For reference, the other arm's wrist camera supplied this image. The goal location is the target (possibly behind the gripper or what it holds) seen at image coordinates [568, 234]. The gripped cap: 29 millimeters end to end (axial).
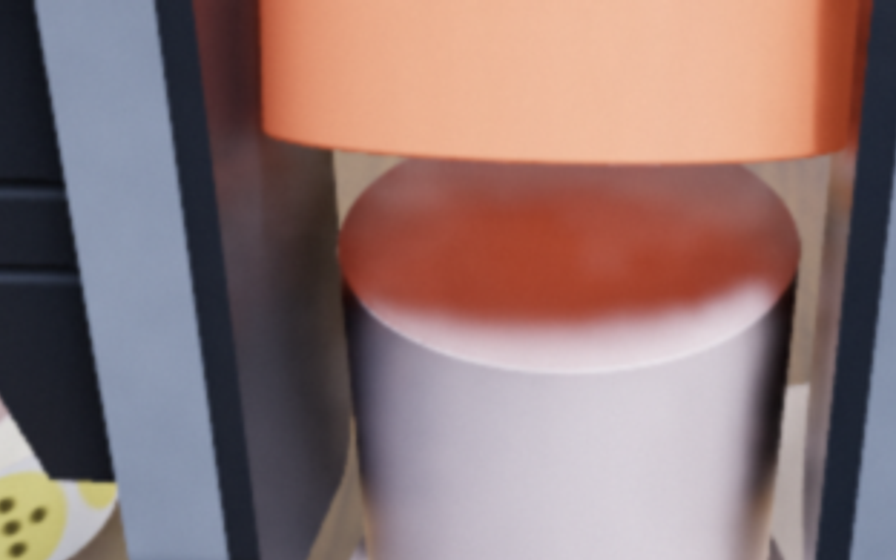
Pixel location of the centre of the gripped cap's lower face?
(555, 136)
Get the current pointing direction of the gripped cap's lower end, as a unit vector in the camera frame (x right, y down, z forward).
[-0.02, 0.93, 0.37]
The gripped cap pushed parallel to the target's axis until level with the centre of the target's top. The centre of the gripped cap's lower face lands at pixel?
(555, 282)
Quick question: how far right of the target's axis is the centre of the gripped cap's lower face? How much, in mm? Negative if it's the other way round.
-0.7
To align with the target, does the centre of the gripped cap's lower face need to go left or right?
Right
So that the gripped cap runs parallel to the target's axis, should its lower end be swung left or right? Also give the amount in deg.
1° right
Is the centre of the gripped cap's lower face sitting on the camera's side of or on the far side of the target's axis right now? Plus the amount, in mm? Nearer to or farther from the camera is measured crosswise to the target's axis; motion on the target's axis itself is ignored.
4.4 mm to the camera's side
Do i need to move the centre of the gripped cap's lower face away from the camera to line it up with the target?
Yes
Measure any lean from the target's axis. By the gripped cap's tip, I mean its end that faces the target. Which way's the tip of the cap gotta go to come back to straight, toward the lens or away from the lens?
Away
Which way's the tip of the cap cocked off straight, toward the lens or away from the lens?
Toward
